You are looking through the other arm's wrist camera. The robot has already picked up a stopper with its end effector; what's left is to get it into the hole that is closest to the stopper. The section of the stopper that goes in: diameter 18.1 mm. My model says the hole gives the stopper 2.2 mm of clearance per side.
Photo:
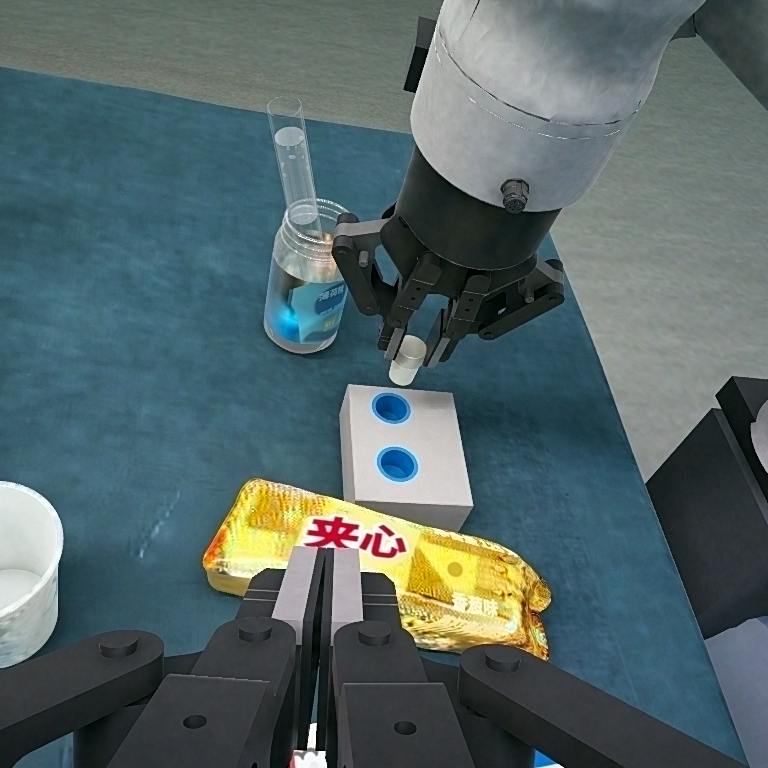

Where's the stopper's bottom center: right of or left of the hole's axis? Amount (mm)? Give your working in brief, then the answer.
Bottom at (400, 376), hole at (391, 407)
Gap along the axis ≈ 29.6 mm
Pushed straight in, it lands at (390, 404)
Its miss has a component of 1.7 px left
Scale that way ≈ 1.43 px/mm
Offset = 1.7 / 1.43 = 1.2 mm
Answer: 1.2 mm left
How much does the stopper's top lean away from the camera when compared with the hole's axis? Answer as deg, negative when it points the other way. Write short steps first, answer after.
Bottom at (400, 376)
30 mm back along its center line: (411, 346)
If it were straight, that would be at (411, 346)
The difference has a component of 0.2 px farther from the camera
At about 1.07 px/mm, that's 0.2 / 1.07 = 0.2 mm
Its top leans asin(0.2 / 30) = 0° that way
Answer: 0
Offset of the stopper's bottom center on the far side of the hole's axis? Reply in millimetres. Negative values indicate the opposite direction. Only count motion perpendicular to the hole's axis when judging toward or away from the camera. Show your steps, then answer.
Bottom at (400, 376), hole at (391, 407)
Gap along the axis ≈ 29.6 mm
Pushed straight in, it lands at (390, 404)
Its miss has a component of 3.3 px farther from the camera
Scale that way ≈ 1.07 px/mm
Offset = 3.3 / 1.07 = 3.1 mm
Answer: 3.1
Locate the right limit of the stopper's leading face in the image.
(412, 381)
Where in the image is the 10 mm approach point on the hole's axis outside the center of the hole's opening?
(394, 398)
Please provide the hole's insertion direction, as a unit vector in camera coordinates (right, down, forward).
[-0.22, 0.65, 0.73]
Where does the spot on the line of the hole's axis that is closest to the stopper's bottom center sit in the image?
(401, 380)
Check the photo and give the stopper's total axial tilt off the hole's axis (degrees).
0
